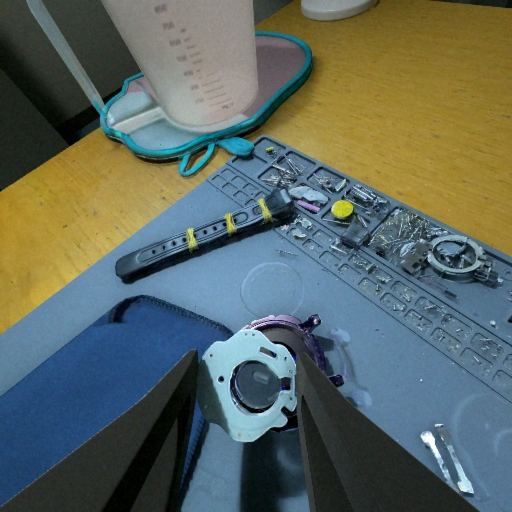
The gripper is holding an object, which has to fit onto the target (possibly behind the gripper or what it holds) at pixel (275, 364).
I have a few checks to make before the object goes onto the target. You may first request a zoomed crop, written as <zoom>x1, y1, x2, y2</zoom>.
<zoom>180, 262, 430, 512</zoom>
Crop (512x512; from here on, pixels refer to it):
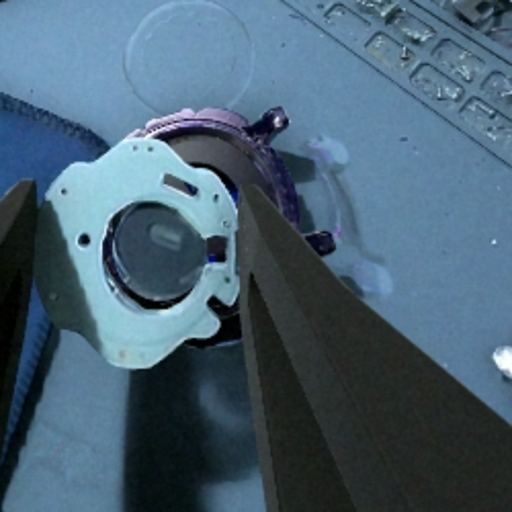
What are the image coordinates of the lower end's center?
x=137, y=244
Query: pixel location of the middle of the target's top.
x=195, y=210
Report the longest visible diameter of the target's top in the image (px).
163 px
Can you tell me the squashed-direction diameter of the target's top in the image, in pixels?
152 px
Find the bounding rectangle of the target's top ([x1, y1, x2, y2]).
[120, 134, 273, 297]
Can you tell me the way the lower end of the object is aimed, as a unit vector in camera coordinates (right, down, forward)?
[0.01, 0.29, 0.96]
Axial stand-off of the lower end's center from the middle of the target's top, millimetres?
Hard to tell when looking along the axis: roughly 22 to 38 mm. A look from the side would help.
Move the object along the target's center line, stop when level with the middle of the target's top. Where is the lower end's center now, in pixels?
x=166, y=261
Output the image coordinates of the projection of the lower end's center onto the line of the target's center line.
x=175, y=181
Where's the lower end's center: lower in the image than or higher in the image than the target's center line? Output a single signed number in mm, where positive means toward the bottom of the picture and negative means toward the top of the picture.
+11
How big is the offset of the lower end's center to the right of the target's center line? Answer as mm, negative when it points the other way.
-7
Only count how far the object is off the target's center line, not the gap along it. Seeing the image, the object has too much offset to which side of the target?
The left
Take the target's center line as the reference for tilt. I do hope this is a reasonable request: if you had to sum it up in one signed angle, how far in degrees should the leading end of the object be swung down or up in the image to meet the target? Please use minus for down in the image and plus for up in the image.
-14.3°
